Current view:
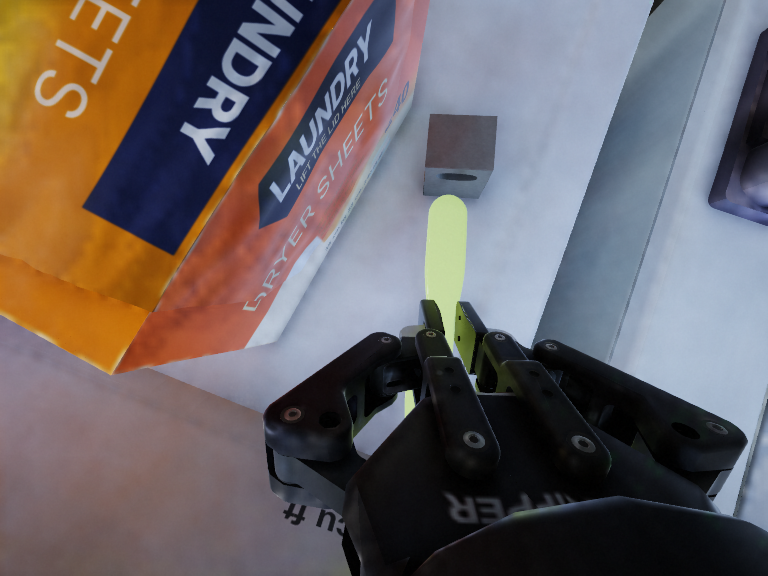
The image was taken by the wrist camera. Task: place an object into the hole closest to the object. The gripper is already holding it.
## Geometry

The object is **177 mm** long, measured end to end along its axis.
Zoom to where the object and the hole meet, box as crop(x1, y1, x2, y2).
crop(370, 130, 560, 320)
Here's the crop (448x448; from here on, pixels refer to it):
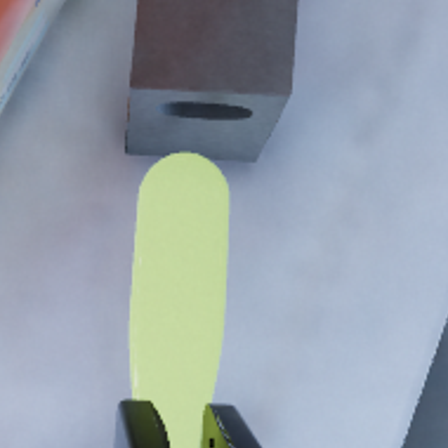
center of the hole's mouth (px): (204, 111)
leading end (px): (187, 153)
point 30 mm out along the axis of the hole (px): (194, 231)
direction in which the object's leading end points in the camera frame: [0.10, -0.99, 0.10]
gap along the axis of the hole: 10.0 mm
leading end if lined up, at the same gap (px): (200, 151)
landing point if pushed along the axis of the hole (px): (190, 114)
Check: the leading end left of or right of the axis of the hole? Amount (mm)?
3.2 mm left
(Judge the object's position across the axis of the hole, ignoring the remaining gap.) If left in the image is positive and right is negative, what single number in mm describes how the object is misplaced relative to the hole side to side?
+3.2 mm
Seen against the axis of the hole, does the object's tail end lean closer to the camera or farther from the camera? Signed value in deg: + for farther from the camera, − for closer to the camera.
0
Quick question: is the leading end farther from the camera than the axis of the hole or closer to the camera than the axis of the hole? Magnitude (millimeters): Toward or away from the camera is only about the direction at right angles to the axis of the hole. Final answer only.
1.7 mm farther
